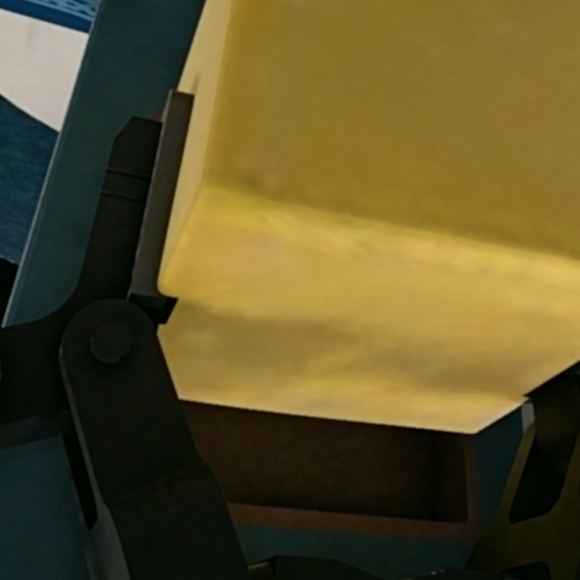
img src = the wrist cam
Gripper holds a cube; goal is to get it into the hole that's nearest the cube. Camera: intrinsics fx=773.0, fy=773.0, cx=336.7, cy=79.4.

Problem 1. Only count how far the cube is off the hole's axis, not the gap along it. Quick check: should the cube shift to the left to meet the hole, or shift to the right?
It should shift to the right.
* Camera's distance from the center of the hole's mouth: 17.6 cm
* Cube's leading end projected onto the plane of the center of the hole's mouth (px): [300, 262]
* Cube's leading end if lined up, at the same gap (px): [321, 301]
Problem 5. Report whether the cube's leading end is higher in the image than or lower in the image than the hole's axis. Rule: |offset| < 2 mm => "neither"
Higher
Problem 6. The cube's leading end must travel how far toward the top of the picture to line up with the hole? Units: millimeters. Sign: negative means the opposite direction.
-10.9
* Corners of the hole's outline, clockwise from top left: [167, 120], [450, 196], [468, 528], [93, 487]
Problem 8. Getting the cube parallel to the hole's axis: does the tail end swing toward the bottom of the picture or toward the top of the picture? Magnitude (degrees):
Down, 6°
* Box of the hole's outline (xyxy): [93, 120, 468, 528]
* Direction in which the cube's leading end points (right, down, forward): [-0.33, 0.62, 0.71]
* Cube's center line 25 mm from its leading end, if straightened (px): [363, 204]
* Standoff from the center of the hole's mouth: 7.1 mm
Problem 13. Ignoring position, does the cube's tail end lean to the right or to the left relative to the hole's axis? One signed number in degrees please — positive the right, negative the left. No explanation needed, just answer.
-5
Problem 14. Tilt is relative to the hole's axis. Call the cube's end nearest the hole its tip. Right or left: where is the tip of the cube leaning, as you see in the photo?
right
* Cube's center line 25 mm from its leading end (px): [352, 191]
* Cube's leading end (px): [312, 250]
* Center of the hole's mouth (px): [308, 311]
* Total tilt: 8°
